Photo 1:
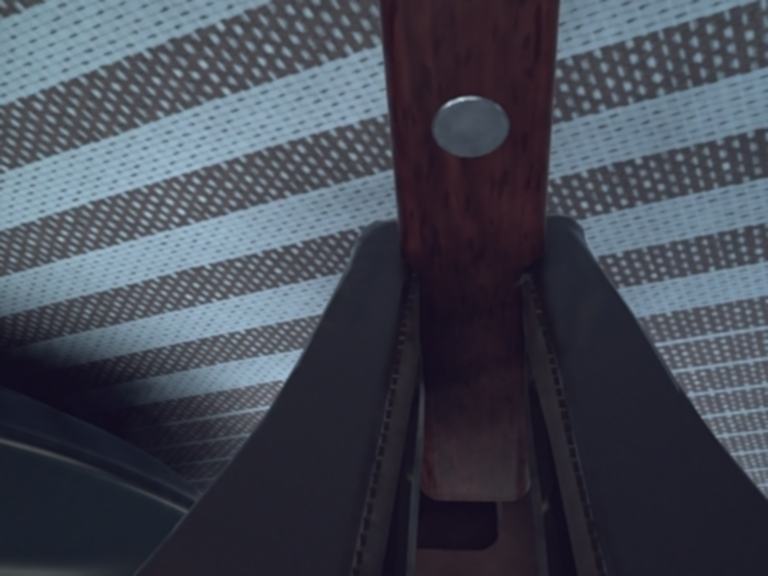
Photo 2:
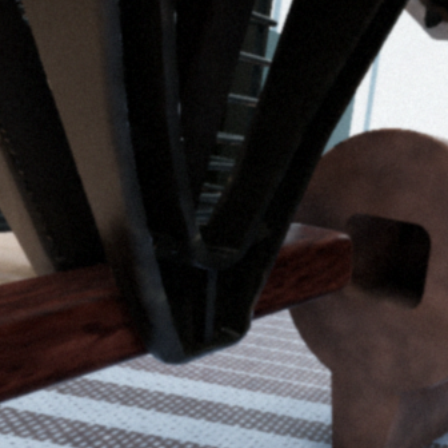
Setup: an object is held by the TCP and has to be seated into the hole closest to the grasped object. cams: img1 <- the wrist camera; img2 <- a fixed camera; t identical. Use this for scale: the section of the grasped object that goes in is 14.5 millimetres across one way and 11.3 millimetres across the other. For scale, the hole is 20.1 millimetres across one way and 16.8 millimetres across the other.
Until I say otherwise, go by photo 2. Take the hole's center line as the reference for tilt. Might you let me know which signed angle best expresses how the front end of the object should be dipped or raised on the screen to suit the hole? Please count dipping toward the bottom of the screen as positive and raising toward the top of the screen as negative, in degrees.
+7.7°

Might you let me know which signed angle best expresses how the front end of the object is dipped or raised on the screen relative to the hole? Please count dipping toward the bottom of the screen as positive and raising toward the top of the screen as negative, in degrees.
-7.7°

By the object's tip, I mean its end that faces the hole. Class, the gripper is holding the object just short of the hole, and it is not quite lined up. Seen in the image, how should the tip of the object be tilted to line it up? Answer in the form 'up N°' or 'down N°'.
down 7.7°

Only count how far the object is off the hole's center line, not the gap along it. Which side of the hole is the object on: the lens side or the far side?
the far side

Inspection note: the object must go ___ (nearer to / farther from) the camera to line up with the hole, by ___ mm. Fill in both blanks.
Nearer to, 5.8 mm

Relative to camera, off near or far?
Far

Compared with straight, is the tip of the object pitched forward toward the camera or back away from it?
The tip is pitched forward toward the camera.

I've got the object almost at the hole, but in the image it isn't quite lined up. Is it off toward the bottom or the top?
top

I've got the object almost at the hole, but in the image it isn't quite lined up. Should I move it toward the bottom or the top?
bottom
